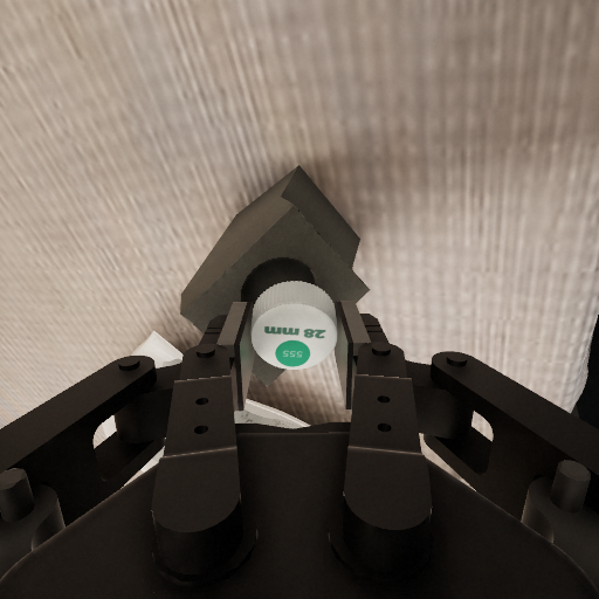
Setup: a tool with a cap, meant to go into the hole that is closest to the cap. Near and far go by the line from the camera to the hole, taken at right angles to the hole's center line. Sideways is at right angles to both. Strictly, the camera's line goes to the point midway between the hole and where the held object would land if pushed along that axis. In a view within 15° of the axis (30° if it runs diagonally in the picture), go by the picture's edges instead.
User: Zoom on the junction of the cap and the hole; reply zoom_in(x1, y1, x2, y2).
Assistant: zoom_in(170, 230, 330, 390)
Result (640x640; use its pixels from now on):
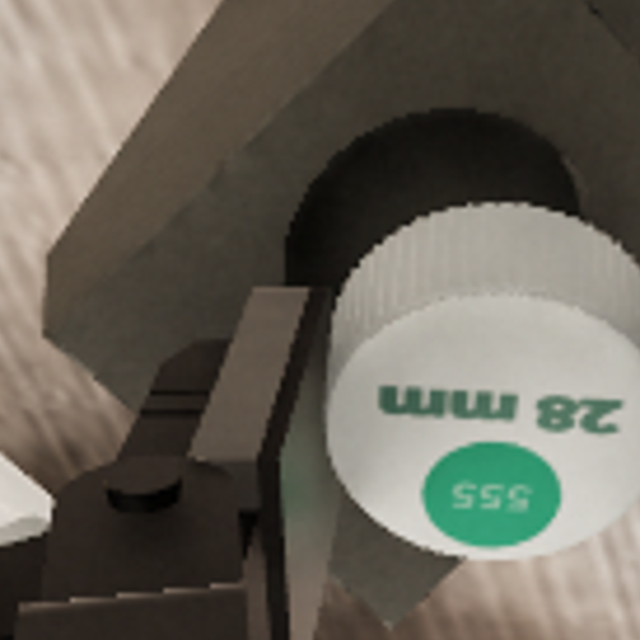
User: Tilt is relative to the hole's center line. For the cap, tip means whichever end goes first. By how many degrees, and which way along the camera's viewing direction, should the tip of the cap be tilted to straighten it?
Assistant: 6.8° away from the camera
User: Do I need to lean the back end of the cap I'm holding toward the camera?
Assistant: Yes.
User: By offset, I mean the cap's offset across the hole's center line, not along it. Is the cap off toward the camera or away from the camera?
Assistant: away from the camera
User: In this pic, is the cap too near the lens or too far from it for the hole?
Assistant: Too far
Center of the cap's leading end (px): [497, 344]
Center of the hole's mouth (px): [445, 269]
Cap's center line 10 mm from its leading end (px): [498, 411]
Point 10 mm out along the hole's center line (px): [466, 303]
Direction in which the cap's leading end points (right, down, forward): [-0.02, -0.56, 0.83]
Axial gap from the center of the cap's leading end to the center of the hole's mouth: 15.2 mm
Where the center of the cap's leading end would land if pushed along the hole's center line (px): [463, 289]
